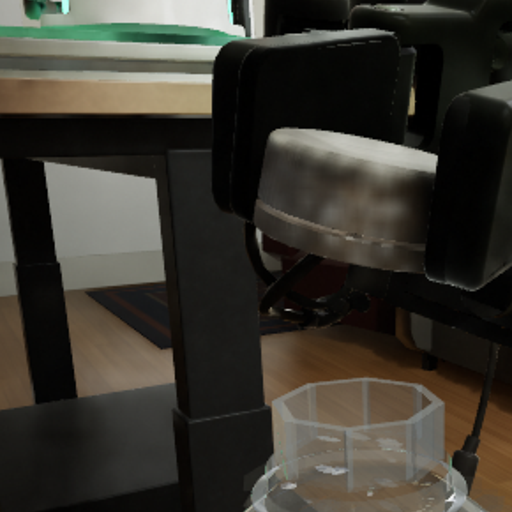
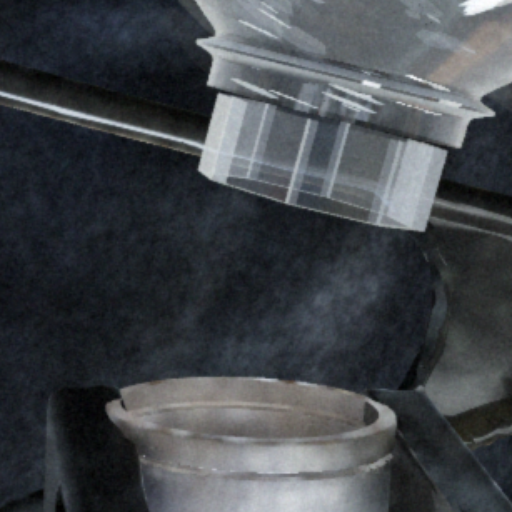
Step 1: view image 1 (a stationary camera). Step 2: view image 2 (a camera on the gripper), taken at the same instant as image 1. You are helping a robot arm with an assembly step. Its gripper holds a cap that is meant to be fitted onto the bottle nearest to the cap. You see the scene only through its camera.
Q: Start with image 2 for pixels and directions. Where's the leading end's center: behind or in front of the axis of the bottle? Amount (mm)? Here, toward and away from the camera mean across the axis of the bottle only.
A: 5.1 mm in front
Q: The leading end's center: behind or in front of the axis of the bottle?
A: in front
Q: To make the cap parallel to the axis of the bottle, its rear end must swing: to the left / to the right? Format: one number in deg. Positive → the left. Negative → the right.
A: 13
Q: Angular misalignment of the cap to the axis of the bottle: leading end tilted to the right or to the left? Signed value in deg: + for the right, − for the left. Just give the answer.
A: -13
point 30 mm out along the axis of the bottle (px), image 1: (350, 171)
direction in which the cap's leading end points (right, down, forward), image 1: [-0.21, 0.91, 0.35]
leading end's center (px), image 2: (248, 406)
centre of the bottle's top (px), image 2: (308, 200)
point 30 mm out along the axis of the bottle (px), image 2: (230, 482)
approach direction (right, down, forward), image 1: [0.01, 0.96, 0.29]
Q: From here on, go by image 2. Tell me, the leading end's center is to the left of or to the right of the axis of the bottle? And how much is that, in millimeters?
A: 0.3 mm left
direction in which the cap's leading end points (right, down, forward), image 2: [0.01, -0.99, -0.13]
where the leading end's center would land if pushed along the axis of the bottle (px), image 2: (304, 203)
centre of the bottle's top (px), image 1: (357, 401)
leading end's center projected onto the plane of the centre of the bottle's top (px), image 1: (364, 390)
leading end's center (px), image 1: (360, 240)
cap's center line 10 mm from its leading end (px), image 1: (375, 165)
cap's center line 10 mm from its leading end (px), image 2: (244, 504)
